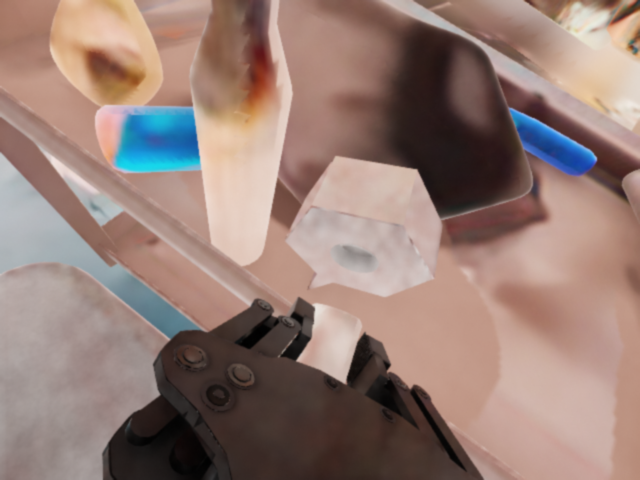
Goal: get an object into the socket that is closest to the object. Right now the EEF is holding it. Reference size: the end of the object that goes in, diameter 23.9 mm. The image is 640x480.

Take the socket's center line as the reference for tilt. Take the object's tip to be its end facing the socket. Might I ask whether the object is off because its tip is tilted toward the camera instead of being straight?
Yes
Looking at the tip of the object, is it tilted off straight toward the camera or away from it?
Toward
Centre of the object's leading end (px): [336, 312]
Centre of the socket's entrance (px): [353, 259]
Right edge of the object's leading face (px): [362, 322]
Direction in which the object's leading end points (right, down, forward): [0.34, -0.87, 0.35]
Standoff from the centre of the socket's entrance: 29.2 mm
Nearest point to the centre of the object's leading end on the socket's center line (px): [335, 312]
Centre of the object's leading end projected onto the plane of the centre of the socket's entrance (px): [354, 258]
